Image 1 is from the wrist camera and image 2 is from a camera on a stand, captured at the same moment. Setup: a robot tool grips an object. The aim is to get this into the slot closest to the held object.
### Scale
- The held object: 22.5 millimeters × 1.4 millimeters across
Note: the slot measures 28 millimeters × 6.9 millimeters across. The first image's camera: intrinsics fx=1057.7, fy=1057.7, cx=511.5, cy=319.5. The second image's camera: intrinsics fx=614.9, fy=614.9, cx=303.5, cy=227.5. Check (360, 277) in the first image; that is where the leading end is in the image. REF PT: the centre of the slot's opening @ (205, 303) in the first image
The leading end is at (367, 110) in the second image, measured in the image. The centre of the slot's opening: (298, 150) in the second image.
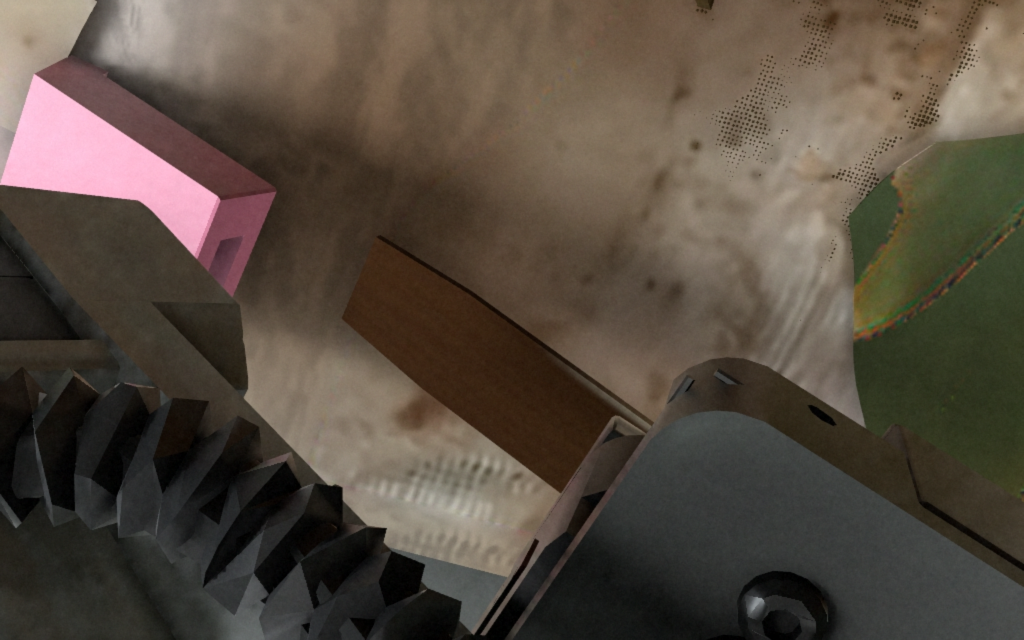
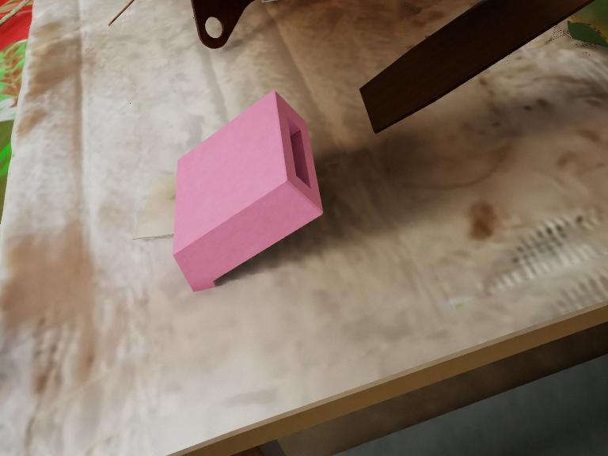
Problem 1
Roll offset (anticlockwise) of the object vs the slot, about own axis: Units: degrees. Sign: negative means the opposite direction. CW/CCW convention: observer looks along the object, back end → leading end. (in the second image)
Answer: 10
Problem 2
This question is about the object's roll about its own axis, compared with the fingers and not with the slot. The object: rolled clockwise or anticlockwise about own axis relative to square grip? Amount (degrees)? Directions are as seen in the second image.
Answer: Anticlockwise, 12°
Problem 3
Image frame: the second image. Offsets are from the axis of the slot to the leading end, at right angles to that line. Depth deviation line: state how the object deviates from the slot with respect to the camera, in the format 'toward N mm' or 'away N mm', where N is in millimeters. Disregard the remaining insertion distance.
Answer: away 20.0 mm
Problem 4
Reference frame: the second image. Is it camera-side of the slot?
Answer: No.
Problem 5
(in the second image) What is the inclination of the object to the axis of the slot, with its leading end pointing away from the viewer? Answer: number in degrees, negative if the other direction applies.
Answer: 3
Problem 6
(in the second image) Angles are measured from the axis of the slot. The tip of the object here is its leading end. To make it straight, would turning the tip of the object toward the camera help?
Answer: Yes
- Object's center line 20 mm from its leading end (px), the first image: (445, 340)
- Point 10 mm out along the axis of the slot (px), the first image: (248, 333)
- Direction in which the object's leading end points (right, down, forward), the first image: [-0.79, -0.57, 0.22]
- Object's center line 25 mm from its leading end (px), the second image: (436, 65)
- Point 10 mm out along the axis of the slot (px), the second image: (325, 132)
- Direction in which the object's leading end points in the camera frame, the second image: [-0.78, 0.46, 0.42]
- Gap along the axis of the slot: 19.6 mm
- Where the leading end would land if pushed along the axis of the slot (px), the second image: (317, 144)
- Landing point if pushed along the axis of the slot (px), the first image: (277, 222)
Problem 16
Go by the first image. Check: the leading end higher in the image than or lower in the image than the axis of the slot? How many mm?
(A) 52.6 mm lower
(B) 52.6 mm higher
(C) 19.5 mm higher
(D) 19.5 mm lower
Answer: C
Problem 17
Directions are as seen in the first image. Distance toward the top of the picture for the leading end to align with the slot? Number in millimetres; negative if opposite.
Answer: -19.5
